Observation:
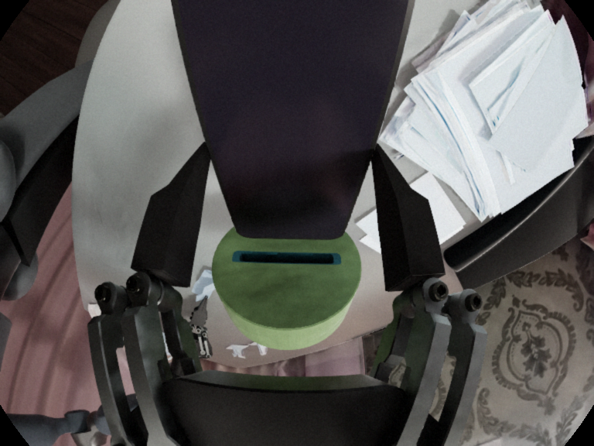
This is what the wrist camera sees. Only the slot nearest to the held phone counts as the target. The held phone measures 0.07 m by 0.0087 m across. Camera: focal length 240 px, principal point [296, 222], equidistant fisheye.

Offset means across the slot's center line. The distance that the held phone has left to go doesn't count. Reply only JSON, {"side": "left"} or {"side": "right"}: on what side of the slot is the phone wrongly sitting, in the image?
{"side": "right"}
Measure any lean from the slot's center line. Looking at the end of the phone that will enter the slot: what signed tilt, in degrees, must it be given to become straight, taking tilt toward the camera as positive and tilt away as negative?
14°
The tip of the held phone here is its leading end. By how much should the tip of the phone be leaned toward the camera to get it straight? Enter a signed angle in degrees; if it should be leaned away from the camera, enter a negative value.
14°
